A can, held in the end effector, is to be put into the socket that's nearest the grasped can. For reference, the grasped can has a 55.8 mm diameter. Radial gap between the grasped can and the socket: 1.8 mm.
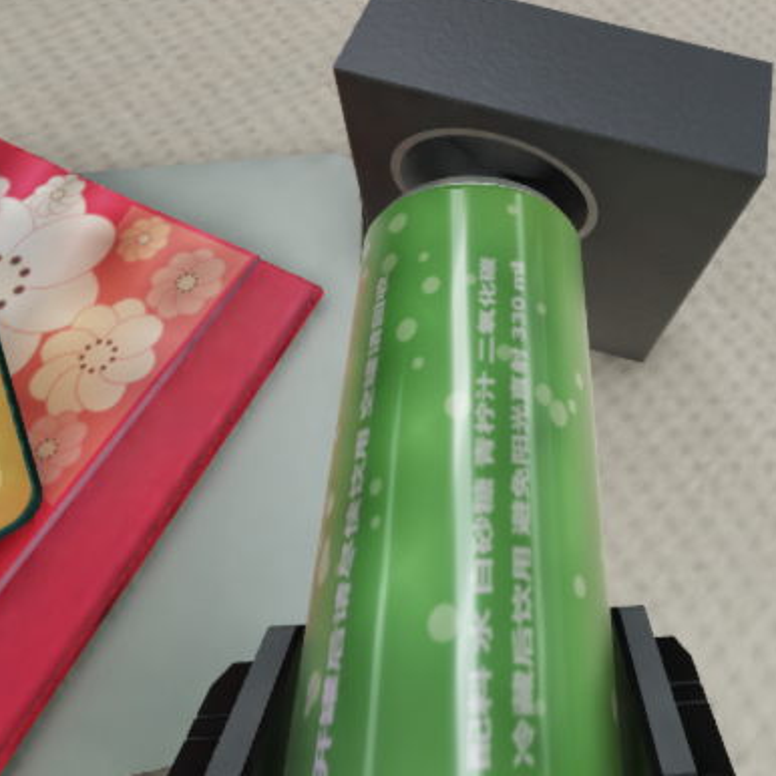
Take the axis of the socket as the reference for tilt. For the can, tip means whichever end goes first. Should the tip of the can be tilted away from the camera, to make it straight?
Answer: No

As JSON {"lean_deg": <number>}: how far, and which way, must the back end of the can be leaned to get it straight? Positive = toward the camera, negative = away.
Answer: {"lean_deg": -8}

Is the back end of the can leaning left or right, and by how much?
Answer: Right, 14°

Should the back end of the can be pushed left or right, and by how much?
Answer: Left, 14°

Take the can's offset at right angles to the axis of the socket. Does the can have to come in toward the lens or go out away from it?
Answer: out
